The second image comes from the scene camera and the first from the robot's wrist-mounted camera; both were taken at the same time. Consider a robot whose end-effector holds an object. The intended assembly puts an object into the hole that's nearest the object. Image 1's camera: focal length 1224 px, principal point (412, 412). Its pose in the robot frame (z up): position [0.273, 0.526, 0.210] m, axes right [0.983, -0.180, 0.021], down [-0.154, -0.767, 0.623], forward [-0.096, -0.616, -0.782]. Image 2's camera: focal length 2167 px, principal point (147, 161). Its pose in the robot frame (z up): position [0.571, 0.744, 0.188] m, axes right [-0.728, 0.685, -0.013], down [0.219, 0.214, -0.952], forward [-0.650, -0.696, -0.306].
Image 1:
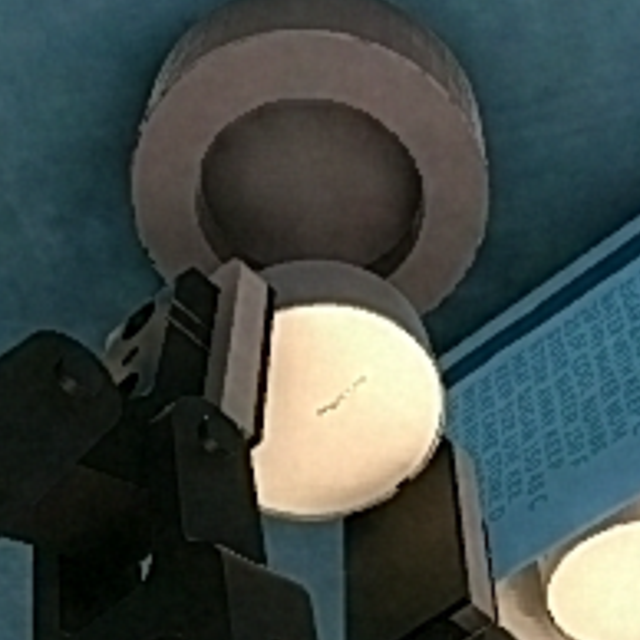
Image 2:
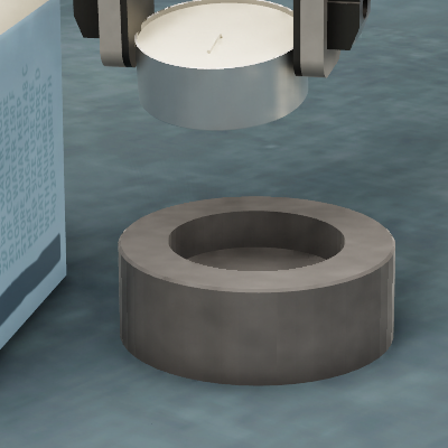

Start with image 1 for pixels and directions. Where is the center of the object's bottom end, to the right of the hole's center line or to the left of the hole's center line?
Right

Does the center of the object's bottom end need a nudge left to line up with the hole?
Yes

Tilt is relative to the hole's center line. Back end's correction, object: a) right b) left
b

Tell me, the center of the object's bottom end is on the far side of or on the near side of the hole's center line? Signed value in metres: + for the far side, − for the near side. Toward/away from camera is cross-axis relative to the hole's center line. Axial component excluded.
0.011

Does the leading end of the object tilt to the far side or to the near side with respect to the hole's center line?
Far side
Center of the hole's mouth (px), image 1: (310, 205)
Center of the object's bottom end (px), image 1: (311, 368)
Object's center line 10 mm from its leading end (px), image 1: (316, 400)
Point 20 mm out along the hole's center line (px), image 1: (304, 267)
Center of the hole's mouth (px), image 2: (256, 239)
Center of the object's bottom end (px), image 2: (223, 92)
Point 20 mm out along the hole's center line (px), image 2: (256, 154)
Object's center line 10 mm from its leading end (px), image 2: (221, 52)
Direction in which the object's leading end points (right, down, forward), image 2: [0.06, 0.88, 0.46]
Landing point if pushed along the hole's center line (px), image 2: (223, 226)
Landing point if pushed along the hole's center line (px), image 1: (318, 262)

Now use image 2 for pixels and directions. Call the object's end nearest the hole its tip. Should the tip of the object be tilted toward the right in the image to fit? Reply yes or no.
no
